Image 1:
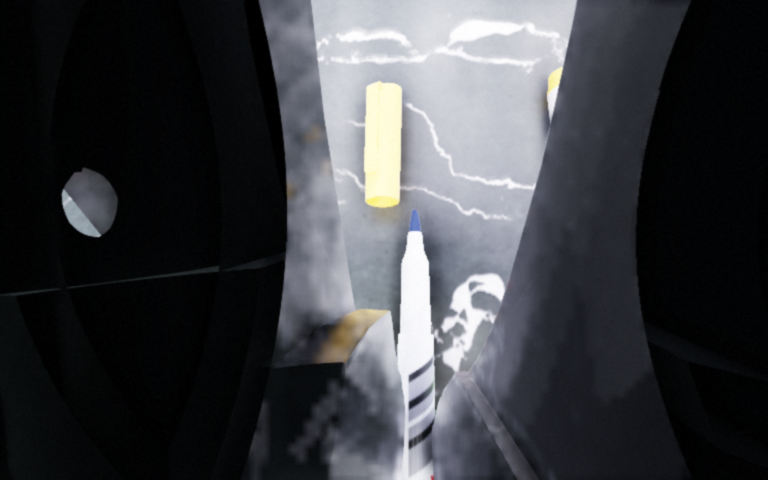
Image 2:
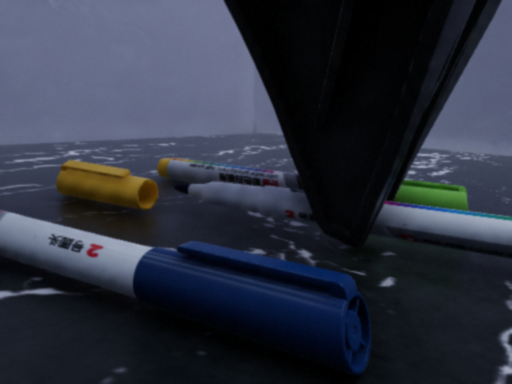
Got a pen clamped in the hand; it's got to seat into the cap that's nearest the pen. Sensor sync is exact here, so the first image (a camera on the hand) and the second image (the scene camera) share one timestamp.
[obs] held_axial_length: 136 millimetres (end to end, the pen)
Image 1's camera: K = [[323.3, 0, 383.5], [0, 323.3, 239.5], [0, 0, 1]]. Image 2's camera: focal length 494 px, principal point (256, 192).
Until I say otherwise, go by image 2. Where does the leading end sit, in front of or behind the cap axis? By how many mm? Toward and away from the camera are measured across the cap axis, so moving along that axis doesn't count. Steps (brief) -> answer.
Image 2: leading end at (174, 187), cap at (148, 194)
Image 1: leading end at (414, 209), cap at (382, 202)
Let g be the gap along the axis, d the offset away from image 2's camera, and s the offset downward in image 2
s ≈ -4.3 mm
In image 2 it looks 8.6 mm out along the axis: 0.76 g + 0.65 d + 0.01 s = 8.6
In image 1 it looks 10.1 mm across the axis (right is positive): 0.99 d - 0.15 s = 10.1
Solving: g = 3.2 mm, d = 9.6 mm
So: 9.6 mm behind
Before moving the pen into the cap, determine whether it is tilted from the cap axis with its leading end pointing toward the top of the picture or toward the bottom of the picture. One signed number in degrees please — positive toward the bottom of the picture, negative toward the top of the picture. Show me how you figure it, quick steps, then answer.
Leading end at (174, 187)
50 mm back along its center line: (301, 206)
If it were straight, that would be at (301, 209)
The difference has a component of 3.2 px toward the top of the picture
At about 3.23 px/mm, that's 3.2 / 3.23 = 1.0 mm
Its tail end leans asin(1.0 / 50) = 1° that way, so its leading end points toward the bottom of the picture
So: +1
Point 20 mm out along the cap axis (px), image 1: (381, 264)
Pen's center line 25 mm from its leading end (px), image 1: (415, 291)
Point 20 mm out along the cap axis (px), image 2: (194, 203)
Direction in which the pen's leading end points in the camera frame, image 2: [-0.87, -0.12, 0.48]
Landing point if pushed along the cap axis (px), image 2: (167, 185)
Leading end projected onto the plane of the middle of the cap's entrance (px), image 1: (414, 199)
